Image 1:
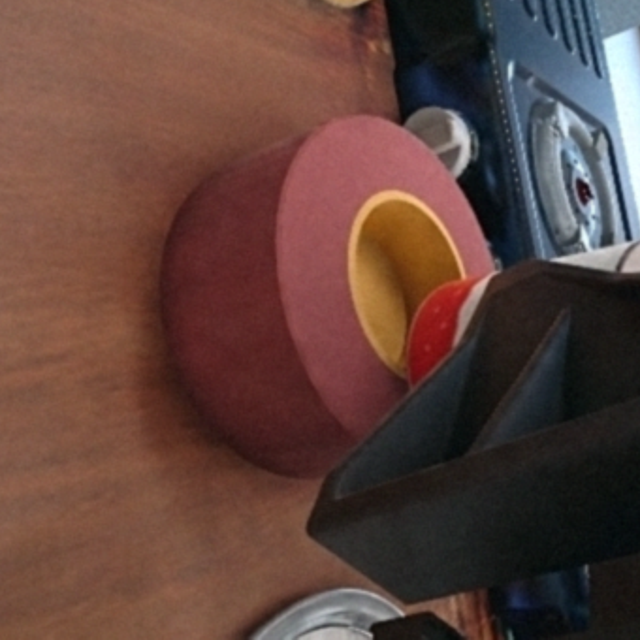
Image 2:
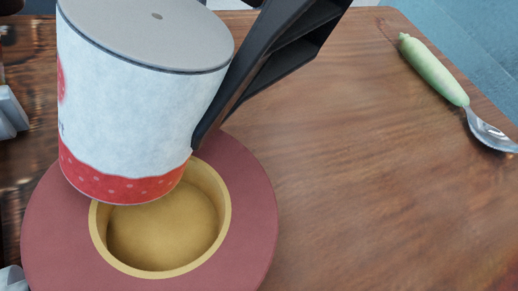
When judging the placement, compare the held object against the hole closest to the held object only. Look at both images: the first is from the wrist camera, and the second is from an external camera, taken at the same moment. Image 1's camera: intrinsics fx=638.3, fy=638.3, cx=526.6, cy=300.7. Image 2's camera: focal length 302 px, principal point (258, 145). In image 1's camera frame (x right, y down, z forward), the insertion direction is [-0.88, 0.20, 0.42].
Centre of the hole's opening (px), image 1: (417, 287)
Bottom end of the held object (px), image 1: (468, 363)
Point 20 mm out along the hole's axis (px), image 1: (480, 270)
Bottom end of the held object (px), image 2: (127, 157)
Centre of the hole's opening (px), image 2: (164, 206)
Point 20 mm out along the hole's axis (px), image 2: (164, 183)
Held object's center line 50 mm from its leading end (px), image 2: (149, 51)
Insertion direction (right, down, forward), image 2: [-0.24, 0.56, 0.79]
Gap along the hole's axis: 6 mm
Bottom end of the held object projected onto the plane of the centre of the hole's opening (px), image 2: (128, 165)
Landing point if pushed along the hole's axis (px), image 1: (448, 366)
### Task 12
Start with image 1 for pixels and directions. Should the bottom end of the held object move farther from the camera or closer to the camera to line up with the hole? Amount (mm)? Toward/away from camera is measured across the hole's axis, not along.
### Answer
Closer, 7 mm
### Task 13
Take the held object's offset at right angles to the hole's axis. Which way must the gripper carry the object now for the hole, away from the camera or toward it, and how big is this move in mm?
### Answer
Toward the camera, 7 mm.
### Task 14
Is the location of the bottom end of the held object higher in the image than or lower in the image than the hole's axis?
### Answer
Lower
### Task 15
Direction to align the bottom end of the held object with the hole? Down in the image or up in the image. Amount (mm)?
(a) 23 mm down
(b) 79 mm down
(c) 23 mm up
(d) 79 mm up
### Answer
c
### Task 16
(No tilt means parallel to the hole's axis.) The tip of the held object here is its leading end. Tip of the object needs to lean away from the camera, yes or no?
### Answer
No
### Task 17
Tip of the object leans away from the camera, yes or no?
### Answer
Yes
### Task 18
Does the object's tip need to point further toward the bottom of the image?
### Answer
Yes
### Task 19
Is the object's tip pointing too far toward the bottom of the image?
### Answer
No
